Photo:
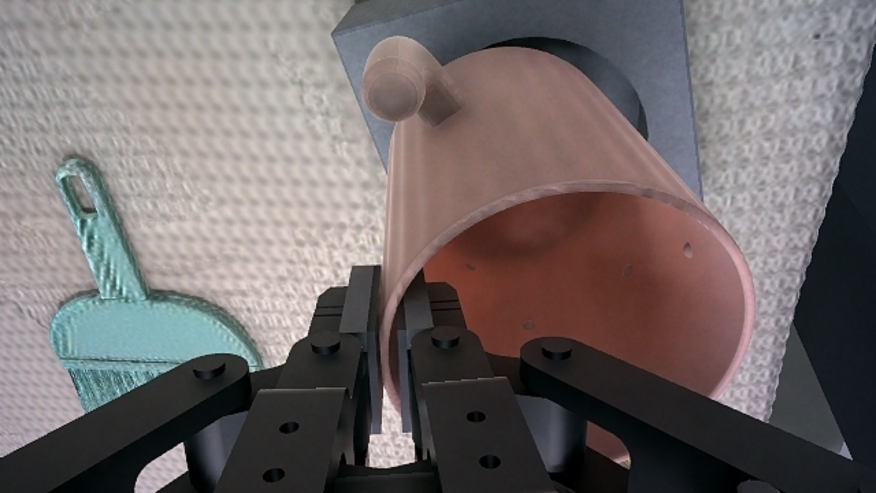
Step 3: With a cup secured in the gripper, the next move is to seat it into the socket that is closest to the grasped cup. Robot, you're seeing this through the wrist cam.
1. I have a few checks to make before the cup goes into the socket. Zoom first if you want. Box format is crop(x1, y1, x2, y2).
crop(210, 0, 700, 490)
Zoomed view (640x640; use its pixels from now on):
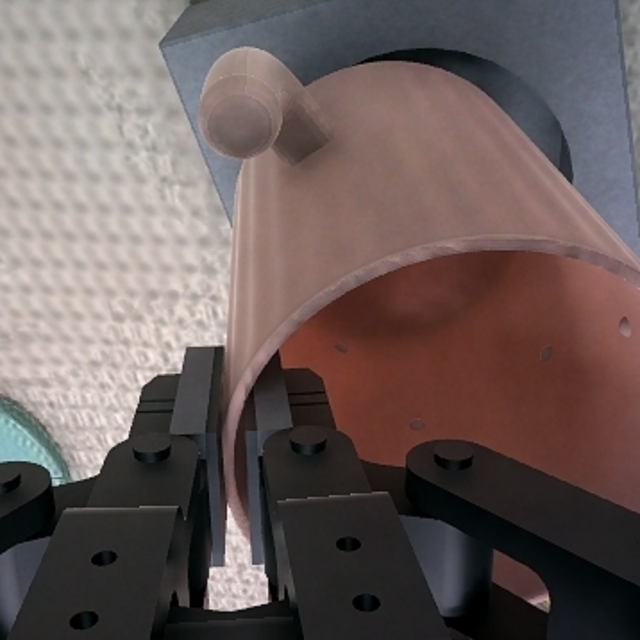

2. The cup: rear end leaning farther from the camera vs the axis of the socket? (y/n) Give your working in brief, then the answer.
Leading end at [381, 206]
50 mm back along its center line: [415, 307]
If it were straight, that would be at [368, 322]
The difference has a component of 14.7 px closer to the camera
At about 3.92 px/mm, that's 14.7 / 3.92 = 3.8 mm
Its rear end leans asin(3.8 / 50) = 4° that way, so its leading end points farther from the camera
=> No

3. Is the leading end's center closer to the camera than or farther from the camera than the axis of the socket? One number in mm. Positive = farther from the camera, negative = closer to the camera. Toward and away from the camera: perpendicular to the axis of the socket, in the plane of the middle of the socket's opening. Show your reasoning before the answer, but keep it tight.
Leading end at [381, 206], socket at [420, 194]
Gap along the axis ≈ 8.9 mm
Pushed straight in, it lands at [382, 190]
Its miss has a component of 2.2 px closer to the camera
Scale that way ≈ 3.42 px/mm
Offset = 2.2 / 3.42 = 0.6 mm
=> -0.6

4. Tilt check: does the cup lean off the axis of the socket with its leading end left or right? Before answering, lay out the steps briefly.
Leading end at [381, 206]
50 mm back along its center line: [415, 307]
If it were straight, that would be at [368, 322]
The difference has a component of 46.2 px right
At about 4.86 px/mm, that's 46.2 / 4.86 = 9.5 mm
Its rear end leans asin(9.5 / 50) = 11° that way, so its leading end points left
=> Left
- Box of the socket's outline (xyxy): [274, 48, 573, 313]
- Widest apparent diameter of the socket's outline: 299 px
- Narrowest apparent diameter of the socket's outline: 264 px
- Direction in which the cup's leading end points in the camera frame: [-0.06, -0.53, 0.85]
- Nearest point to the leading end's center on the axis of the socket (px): [419, 210]
